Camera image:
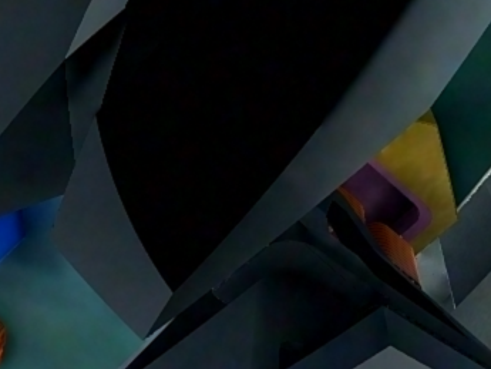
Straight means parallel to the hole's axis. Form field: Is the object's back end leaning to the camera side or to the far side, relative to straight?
The back end leans 3° to the far side.
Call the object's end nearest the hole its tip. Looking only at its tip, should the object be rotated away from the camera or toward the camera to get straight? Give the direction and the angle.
Away from the camera, 3°
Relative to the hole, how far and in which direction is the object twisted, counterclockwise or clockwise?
It's twisted 2° clockwise.
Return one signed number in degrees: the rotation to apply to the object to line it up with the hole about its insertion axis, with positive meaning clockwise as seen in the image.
-2
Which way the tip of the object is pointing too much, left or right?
It points too much to the left.
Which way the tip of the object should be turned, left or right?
It should be turned to the right.
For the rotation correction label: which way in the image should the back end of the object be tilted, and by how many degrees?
Left, 4°
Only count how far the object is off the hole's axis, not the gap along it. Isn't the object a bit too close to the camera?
Yes
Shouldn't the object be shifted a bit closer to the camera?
No
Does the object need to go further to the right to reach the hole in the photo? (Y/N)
Y
